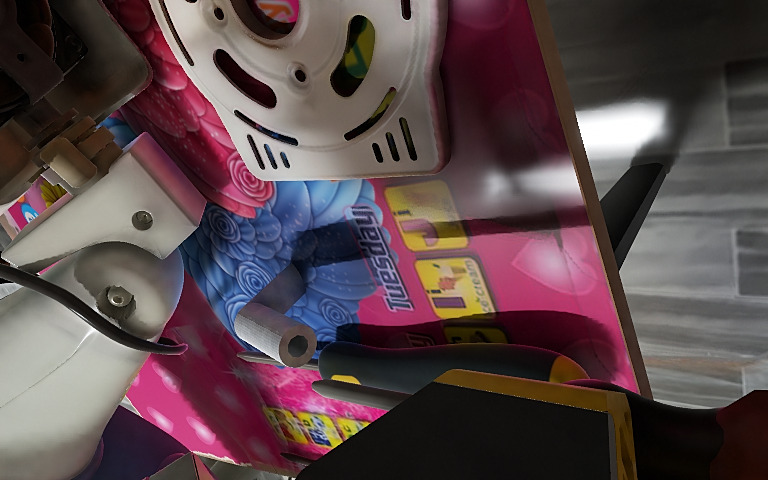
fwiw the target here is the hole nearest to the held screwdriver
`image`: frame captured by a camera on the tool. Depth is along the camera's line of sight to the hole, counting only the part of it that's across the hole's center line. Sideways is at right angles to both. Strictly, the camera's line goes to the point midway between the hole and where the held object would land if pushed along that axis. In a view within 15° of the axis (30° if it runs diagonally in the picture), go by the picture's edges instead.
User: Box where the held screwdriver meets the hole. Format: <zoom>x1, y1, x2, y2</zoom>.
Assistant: <zoom>250, 290, 370, 410</zoom>
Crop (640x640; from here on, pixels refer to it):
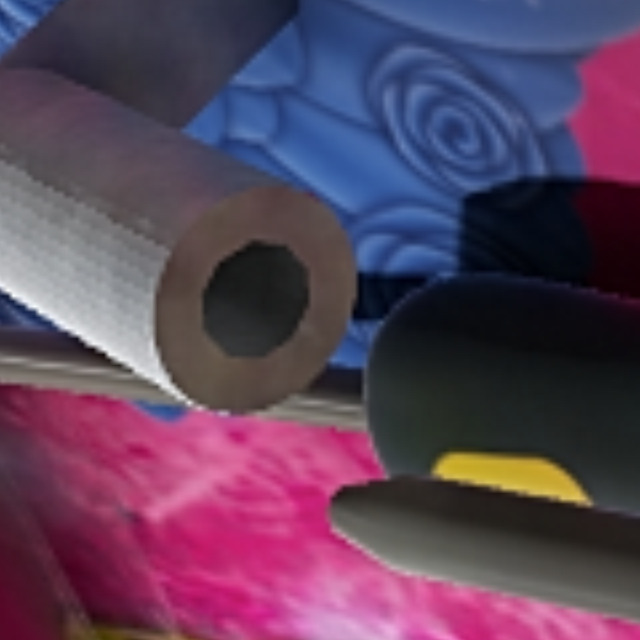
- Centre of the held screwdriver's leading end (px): (344, 509)
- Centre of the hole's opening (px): (256, 300)
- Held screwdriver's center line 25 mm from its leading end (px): (632, 567)
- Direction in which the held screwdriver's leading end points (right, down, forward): [-0.77, 0.01, 0.63]
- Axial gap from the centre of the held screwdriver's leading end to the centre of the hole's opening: 18.7 mm
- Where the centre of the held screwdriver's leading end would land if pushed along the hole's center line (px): (205, 424)
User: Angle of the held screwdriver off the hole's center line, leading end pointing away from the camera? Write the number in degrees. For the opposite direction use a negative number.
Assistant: -7
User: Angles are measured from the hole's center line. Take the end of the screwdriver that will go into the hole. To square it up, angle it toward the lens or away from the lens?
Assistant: Away from the lens
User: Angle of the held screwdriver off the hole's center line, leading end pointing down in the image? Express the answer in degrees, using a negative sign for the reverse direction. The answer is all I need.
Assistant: +13
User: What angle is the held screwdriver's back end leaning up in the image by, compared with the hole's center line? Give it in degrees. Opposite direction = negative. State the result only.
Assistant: +13
